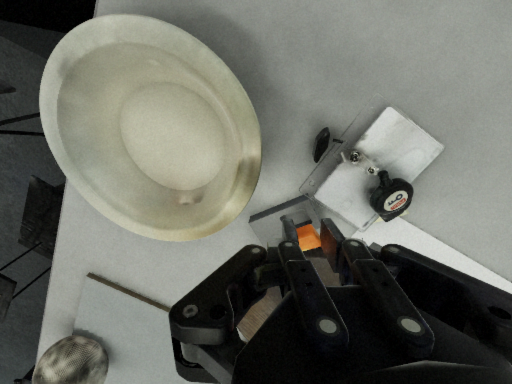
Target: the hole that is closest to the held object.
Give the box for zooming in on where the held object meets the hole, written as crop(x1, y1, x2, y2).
crop(260, 160, 360, 260)
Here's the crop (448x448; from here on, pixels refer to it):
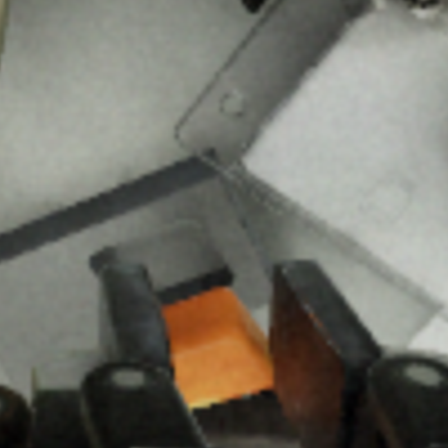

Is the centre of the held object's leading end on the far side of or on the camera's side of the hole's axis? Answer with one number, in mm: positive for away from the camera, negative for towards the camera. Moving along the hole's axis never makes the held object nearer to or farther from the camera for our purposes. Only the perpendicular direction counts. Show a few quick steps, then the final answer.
Leading end at (194, 328), hole at (161, 270)
Gap along the axis ≈ 19.9 mm
Pushed straight in, it lands at (187, 266)
Its miss has a component of 2.4 px towards the camera
Scale that way ≈ 4.36 px/mm
Offset = 2.4 / 4.36 = 0.6 mm
Final answer: -0.6

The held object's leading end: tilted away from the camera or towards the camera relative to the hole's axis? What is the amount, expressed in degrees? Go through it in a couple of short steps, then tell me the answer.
If it were straight, the held object would be seen about 36° from end-on
It's seen about 44° from end-on
Its rear end leans 44 - 36 = 8° away from the camera, so its leading end points towards the camera
Final answer: Towards, 8°
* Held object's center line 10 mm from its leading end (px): (199, 369)
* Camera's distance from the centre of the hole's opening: 20.6 cm
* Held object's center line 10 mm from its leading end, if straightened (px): (198, 363)
